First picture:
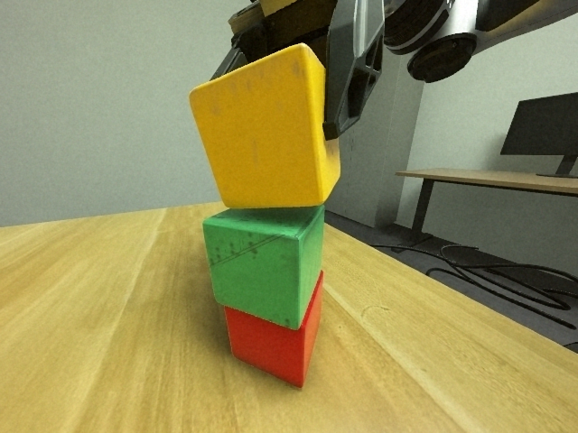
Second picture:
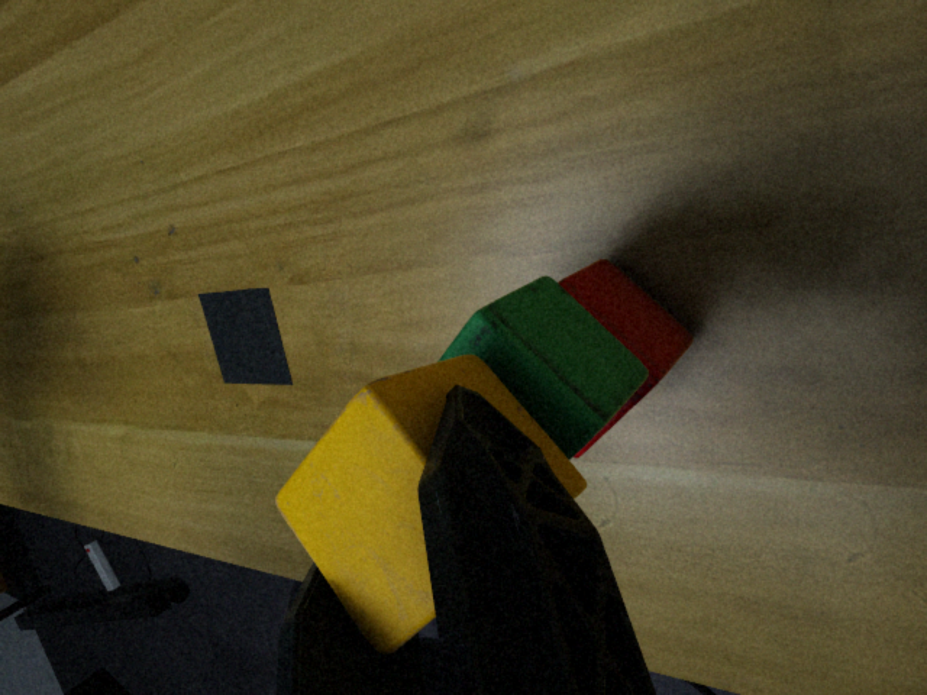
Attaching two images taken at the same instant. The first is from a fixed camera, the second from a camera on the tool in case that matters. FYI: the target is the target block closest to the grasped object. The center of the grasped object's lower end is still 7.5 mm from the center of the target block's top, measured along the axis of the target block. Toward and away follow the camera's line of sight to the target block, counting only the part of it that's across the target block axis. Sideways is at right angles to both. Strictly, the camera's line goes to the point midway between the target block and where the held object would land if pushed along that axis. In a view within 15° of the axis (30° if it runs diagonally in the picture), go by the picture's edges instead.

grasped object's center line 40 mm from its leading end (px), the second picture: (372, 526)
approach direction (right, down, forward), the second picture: [0.53, -0.31, 0.79]
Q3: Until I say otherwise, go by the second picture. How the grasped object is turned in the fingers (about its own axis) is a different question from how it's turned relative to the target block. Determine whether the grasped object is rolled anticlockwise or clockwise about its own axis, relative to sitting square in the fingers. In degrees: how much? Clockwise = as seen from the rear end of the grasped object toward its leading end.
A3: anticlockwise, 1 deg
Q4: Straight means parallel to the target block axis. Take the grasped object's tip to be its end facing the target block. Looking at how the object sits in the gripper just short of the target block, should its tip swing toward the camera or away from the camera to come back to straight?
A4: Its tip should swing 7° toward the camera.
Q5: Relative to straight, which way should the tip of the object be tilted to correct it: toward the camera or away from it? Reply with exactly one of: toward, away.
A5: toward
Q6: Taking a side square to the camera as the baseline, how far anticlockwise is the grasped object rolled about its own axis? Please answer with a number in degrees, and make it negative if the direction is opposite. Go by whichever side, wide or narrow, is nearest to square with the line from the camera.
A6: 12
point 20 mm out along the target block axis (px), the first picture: (268, 162)
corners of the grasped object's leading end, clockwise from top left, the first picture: (223, 210), (269, 183), (341, 176), (324, 207)
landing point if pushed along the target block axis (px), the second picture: (495, 451)
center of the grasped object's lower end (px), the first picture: (288, 191)
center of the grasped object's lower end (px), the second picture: (480, 465)
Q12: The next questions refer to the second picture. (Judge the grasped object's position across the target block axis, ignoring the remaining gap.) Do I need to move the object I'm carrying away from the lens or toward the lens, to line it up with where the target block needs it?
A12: I need to move it toward the lens.
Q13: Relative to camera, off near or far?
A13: Far
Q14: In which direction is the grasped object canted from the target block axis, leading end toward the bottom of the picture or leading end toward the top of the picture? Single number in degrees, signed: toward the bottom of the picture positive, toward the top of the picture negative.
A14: 7
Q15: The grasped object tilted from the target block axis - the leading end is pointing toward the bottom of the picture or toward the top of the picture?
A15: down
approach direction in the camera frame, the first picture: [0.01, 0.94, 0.34]
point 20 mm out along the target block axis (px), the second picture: (445, 455)
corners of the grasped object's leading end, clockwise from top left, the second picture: (476, 348), (592, 483), (484, 576), (387, 450)
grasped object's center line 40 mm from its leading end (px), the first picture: (268, 84)
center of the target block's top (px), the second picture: (490, 420)
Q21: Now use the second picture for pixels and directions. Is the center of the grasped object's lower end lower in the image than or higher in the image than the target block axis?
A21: lower
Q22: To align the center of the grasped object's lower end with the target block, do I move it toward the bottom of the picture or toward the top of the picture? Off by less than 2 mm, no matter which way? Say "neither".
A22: up
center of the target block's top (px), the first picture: (270, 210)
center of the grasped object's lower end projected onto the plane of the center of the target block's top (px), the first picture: (288, 207)
